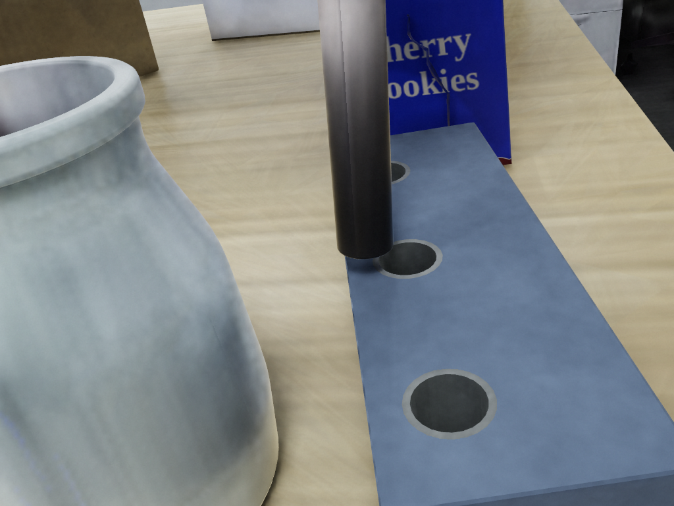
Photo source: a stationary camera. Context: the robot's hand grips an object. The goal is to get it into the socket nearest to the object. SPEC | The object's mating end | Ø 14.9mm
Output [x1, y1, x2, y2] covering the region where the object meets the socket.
[230, 20, 540, 330]
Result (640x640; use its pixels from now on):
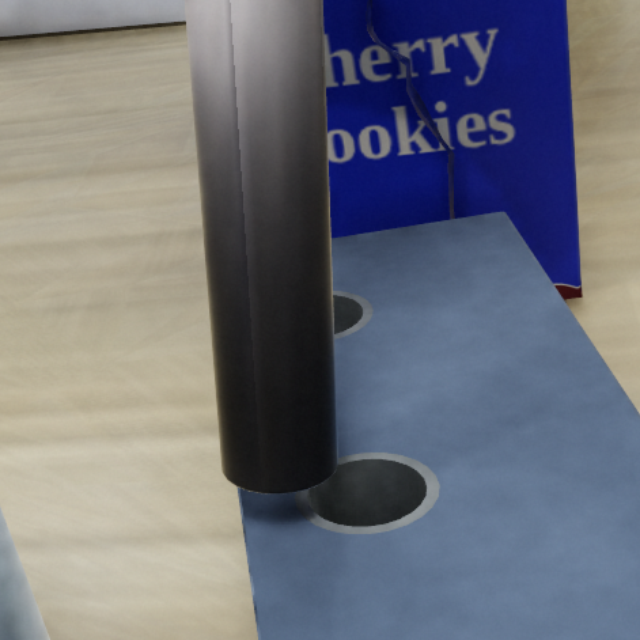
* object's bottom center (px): x=280, y=468
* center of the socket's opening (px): x=366, y=491
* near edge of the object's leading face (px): x=282, y=496
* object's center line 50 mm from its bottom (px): x=257, y=66
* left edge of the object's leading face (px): x=221, y=472
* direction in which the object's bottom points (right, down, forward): [0.07, 0.89, 0.46]
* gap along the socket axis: 6.0 mm
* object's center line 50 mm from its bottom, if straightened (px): x=225, y=81
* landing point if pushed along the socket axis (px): x=285, y=506
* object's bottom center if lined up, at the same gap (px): x=363, y=453
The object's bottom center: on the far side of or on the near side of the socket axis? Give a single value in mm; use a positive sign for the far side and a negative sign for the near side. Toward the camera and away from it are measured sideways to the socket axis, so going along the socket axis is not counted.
-1.3
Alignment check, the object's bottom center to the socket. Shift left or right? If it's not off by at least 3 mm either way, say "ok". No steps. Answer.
right
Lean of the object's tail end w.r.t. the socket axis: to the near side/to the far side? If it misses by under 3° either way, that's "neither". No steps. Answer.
far side
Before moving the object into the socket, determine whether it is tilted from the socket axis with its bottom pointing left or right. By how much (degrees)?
left, 4°
